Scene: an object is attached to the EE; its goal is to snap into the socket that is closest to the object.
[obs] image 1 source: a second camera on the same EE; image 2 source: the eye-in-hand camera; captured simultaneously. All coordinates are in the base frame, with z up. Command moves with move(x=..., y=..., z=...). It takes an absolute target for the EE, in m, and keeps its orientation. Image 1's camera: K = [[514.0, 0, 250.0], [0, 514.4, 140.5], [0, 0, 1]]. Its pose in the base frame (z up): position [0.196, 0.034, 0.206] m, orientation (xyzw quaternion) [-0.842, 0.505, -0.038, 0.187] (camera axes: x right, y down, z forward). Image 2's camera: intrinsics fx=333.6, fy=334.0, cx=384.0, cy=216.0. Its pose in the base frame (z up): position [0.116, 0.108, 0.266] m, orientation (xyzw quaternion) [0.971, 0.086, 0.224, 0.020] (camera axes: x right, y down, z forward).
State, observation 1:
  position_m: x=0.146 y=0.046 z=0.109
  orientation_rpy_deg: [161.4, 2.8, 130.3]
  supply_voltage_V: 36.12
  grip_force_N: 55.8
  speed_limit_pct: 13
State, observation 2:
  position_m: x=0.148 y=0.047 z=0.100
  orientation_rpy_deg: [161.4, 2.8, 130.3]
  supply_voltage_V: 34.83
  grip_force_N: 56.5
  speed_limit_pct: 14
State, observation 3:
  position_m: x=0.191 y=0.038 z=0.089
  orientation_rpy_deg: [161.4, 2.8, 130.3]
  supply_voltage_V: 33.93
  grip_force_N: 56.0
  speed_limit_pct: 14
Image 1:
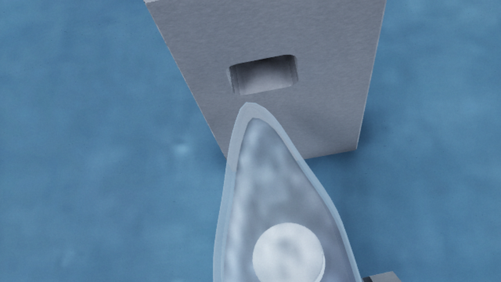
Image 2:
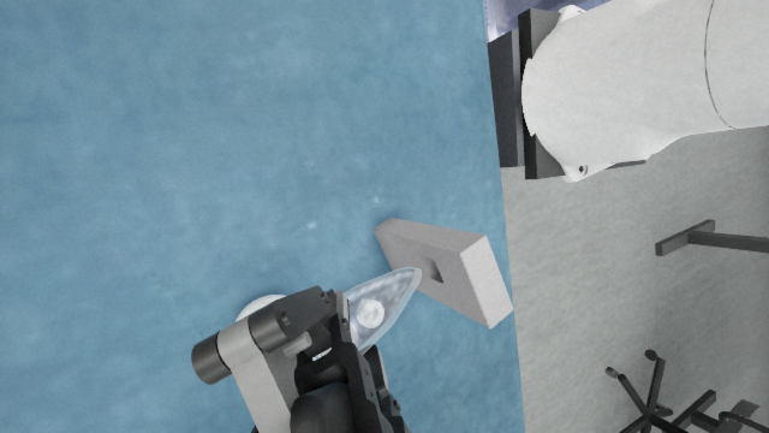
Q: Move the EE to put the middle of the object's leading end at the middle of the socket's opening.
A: move(x=0.201, y=0.040, z=0.092)
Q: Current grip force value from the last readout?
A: 56.0 N
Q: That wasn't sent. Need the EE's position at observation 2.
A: x=0.148 y=0.047 z=0.100
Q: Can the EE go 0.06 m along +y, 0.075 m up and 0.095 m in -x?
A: move(x=0.096, y=0.098, z=0.164)
